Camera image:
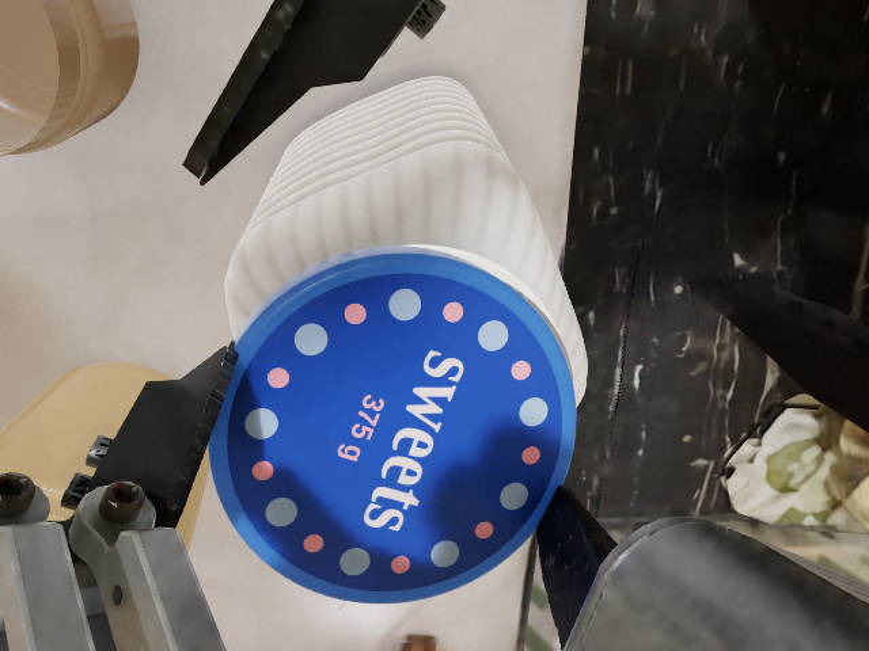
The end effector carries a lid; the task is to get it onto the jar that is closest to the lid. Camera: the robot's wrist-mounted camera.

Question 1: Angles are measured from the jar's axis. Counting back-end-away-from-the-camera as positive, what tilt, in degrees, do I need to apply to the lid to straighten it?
14 degrees
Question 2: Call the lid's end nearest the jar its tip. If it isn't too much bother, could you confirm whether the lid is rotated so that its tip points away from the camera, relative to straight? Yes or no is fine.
Yes
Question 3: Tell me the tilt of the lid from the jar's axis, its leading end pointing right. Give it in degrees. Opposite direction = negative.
-8
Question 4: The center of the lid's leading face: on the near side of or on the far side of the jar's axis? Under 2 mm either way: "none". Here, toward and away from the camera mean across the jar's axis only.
Near side
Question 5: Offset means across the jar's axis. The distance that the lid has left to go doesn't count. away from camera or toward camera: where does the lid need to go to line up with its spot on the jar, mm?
away from camera, 5 mm
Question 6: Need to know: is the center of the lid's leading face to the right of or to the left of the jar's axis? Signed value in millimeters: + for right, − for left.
-6
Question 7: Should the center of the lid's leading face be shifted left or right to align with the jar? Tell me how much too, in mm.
Right, 6 mm
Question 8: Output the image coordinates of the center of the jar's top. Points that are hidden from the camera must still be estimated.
(418, 409)
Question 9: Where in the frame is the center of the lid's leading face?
(395, 421)
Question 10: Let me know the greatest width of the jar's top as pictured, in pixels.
315 px
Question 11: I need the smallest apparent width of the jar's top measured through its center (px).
264 px
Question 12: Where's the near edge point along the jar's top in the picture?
(414, 261)
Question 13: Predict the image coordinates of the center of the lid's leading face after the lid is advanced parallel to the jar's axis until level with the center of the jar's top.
(394, 393)
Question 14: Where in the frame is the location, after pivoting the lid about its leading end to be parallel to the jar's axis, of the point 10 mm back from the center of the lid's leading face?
(395, 445)
